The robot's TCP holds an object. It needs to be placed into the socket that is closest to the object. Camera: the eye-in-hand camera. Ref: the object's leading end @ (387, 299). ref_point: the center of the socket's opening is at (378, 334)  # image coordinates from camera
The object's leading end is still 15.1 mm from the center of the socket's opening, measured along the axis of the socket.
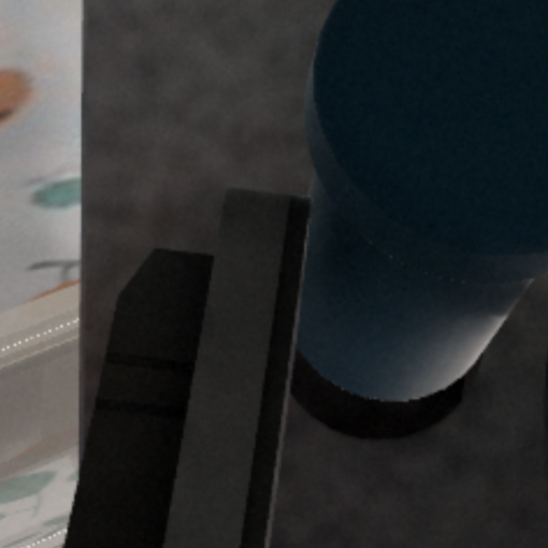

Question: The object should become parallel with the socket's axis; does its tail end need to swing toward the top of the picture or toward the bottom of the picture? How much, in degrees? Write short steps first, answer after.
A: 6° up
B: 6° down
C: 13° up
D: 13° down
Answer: Leading end at (387, 299)
30 mm back along its center line: (447, 178)
If it were straight, that would be at (410, 213)
The difference has a component of 37.2 px toward the top of the picture
At about 11.54 px/mm, that's 37.2 / 11.54 = 3.2 mm
Its tail end leans asin(3.2 / 30) = 6° that way, so its leading end points toward the bottom of the picture
Answer: B
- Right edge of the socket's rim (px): (484, 336)
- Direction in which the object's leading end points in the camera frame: [-0.17, 0.35, 0.92]
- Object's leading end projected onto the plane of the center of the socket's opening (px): (379, 331)
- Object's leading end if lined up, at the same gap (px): (387, 302)
